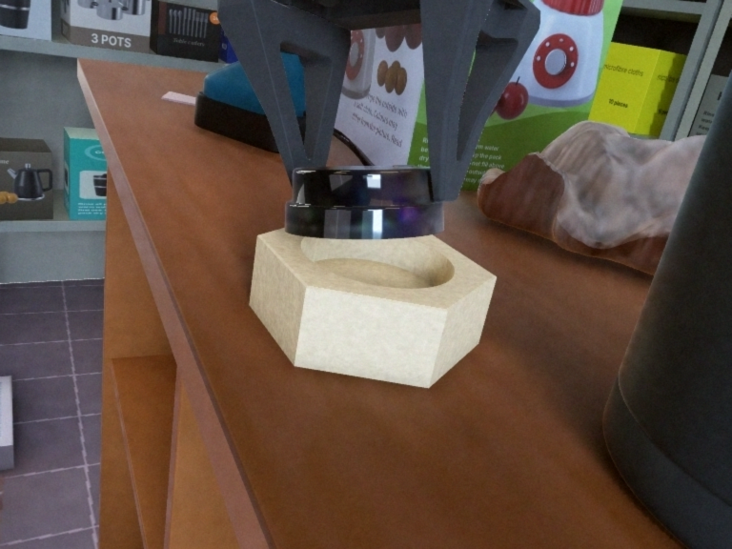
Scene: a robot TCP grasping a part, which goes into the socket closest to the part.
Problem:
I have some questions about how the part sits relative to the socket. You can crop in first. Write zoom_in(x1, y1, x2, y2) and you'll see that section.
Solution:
zoom_in(200, 140, 510, 450)
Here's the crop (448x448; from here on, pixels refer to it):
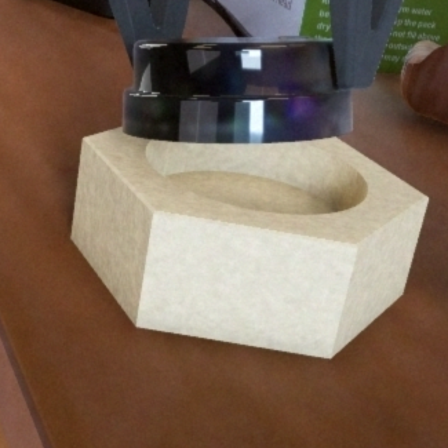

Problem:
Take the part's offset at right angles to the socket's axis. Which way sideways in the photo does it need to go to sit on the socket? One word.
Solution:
right

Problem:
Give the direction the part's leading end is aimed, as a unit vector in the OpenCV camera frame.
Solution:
[0.00, 0.98, 0.19]

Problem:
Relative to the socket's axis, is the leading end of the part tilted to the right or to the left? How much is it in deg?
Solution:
11° right

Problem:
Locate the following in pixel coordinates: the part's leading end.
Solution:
(237, 128)

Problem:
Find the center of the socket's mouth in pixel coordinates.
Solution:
(257, 166)

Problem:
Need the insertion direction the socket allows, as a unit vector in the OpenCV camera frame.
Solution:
[-0.17, 0.91, 0.37]

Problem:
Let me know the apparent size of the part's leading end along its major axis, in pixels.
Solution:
231

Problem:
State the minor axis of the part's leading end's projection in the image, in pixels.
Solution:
28

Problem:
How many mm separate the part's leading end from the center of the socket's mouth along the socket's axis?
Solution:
12.6 mm

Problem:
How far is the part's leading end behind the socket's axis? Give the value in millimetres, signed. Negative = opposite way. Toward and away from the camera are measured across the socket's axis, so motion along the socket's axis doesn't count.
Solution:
-7.7

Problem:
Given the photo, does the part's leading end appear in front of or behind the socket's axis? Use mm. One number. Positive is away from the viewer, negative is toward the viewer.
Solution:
-7.7

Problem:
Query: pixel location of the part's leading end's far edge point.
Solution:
(245, 115)

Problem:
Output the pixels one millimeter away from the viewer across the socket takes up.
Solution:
1.2

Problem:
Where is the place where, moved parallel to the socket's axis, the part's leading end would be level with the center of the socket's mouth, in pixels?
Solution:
(229, 171)

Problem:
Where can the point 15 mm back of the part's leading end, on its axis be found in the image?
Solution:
(237, 72)

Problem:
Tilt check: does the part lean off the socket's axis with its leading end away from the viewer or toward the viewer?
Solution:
Toward

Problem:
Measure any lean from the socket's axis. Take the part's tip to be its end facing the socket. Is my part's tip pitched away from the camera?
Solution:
No.
